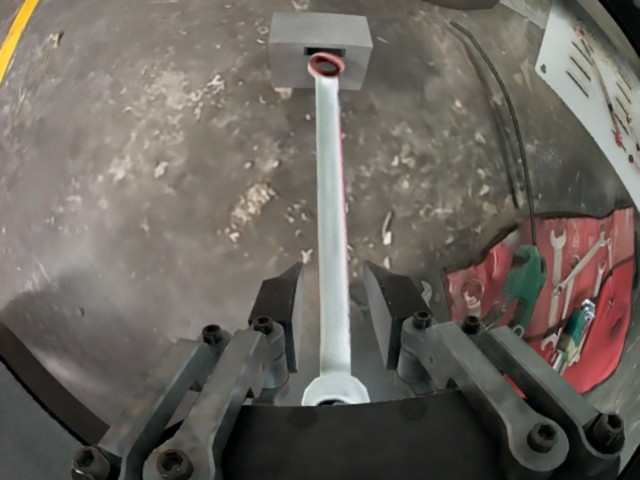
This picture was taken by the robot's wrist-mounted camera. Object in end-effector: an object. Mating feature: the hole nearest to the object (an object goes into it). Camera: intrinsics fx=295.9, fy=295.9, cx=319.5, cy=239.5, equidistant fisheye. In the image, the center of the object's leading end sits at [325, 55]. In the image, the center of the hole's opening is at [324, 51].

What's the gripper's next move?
Twist the object 5° counterclockwise, as seen from its tail end. Then push it straight in.
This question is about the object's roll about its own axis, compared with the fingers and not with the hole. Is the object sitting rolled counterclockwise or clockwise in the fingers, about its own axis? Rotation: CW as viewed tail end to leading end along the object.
Clockwise
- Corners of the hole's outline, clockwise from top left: [307, 47], [343, 49], [341, 56], [307, 54]
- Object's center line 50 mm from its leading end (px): [328, 109]
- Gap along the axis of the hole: 3.7 mm
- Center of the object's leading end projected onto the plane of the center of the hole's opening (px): [325, 52]
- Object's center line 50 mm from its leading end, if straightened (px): [328, 109]
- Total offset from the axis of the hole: 0.4 mm
